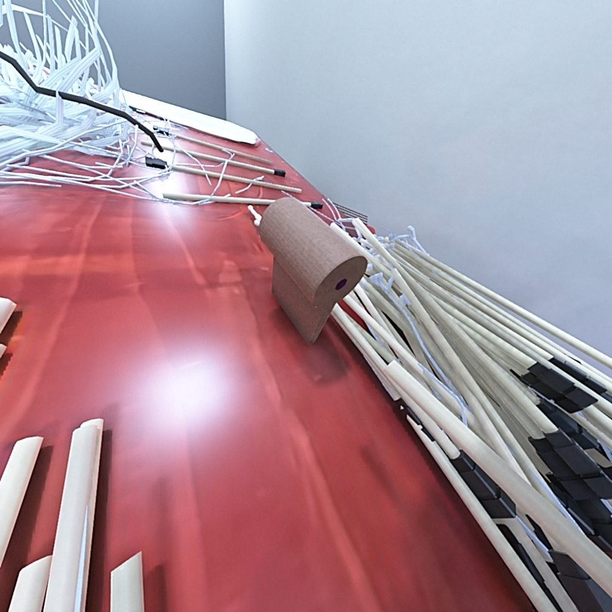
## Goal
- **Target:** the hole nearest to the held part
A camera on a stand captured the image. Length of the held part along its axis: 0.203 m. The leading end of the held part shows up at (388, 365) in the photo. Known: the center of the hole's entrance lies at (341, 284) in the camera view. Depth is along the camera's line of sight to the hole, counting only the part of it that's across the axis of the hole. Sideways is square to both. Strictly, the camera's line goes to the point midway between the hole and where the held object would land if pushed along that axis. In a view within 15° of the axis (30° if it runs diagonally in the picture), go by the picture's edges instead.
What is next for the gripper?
Swing the held part's back end 6 degrees left and 4 degrees to the far side, pivoting on its leading end. Shift the held part 7.3 mm right and 7.2 mm to the far side. Then slide it straight in.
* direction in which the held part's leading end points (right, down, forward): [-0.59, -0.62, 0.52]
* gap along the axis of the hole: 35.1 mm
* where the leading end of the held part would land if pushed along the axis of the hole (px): (322, 291)
